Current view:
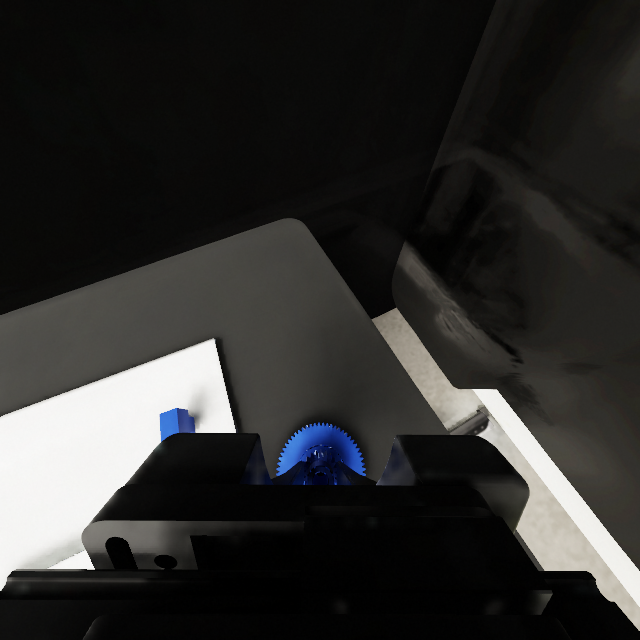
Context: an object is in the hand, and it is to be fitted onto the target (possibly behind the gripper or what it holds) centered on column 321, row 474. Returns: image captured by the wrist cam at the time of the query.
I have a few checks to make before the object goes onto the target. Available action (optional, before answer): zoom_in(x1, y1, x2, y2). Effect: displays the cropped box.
zoom_in(250, 430, 390, 570)
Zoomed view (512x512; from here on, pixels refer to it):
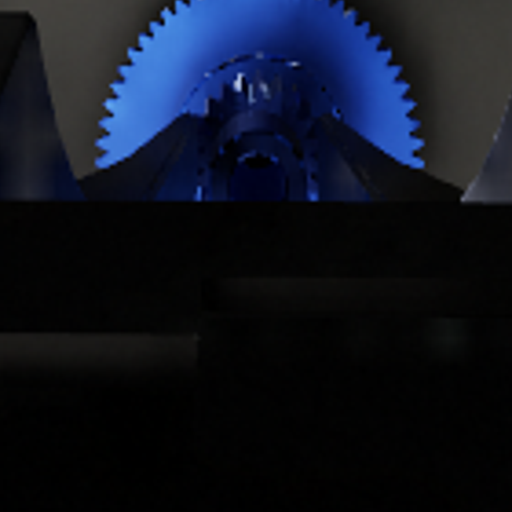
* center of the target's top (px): (259, 162)
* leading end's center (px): (256, 141)
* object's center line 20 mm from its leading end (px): (257, 186)
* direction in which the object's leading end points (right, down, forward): [-0.01, 0.28, 0.96]
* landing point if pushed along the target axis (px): (256, 138)

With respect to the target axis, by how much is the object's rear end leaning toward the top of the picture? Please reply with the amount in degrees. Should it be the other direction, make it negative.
-10.1

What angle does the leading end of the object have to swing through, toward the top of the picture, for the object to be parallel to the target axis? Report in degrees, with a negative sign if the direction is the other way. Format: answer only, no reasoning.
-10.1

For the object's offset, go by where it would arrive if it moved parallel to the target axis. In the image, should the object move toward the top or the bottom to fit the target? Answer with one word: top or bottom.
bottom

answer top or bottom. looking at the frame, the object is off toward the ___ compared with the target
top
